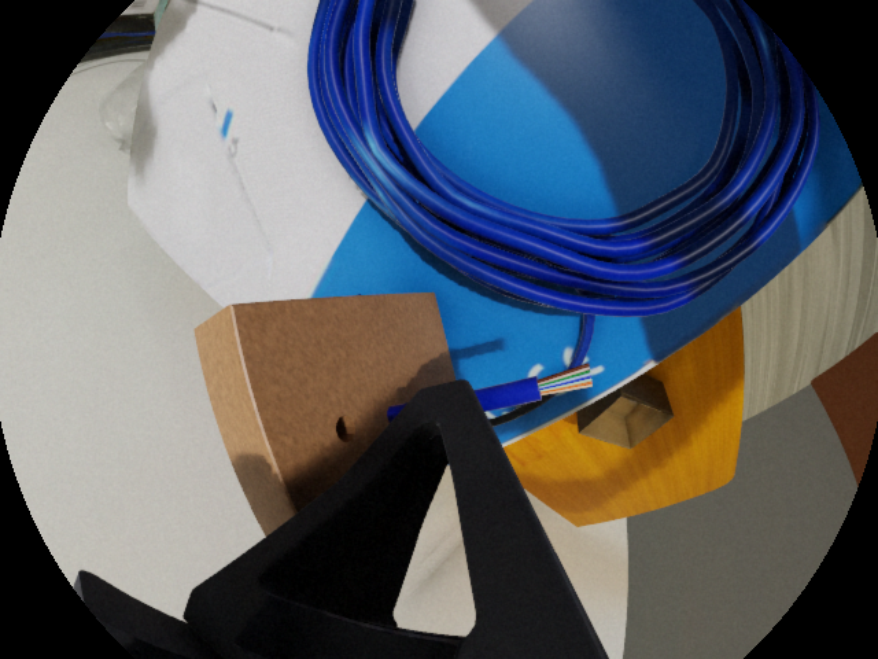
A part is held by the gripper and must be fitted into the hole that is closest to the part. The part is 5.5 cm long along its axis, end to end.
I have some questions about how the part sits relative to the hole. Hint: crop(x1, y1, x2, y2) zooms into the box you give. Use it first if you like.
crop(310, 340, 450, 480)
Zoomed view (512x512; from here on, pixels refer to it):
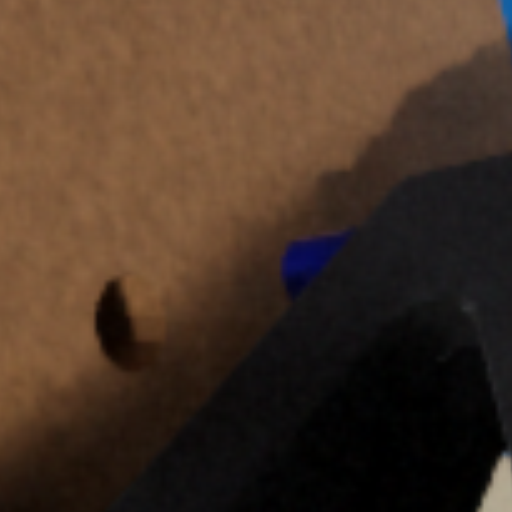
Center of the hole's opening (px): [131, 322]
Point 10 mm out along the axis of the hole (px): [227, 320]
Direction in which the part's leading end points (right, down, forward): [-0.90, 0.26, 0.36]
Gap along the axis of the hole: 11 mm

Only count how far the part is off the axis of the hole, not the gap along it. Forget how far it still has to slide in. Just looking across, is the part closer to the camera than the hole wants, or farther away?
farther away

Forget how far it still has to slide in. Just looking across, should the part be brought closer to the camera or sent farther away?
closer
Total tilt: 5°
